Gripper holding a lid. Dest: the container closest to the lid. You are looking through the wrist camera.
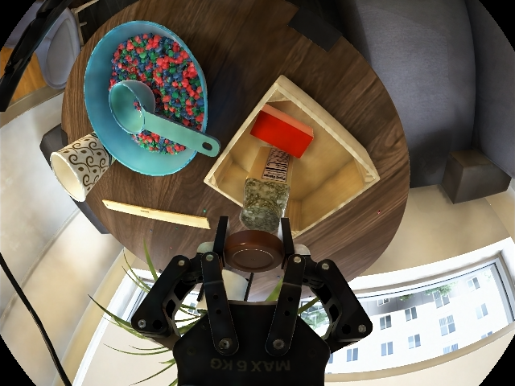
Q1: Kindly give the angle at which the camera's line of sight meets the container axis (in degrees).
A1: 49°

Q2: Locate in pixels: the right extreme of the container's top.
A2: [280, 226]

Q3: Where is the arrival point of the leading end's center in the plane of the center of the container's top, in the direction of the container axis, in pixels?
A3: [260, 220]

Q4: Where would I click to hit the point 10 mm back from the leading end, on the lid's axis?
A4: [253, 258]

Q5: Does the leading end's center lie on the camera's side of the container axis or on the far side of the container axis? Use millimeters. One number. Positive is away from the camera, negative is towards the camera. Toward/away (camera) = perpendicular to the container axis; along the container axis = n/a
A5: -1.9

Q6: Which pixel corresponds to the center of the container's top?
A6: [259, 221]

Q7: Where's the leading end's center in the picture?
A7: [253, 247]

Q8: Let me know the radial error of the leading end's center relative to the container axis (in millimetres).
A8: 2.0 mm
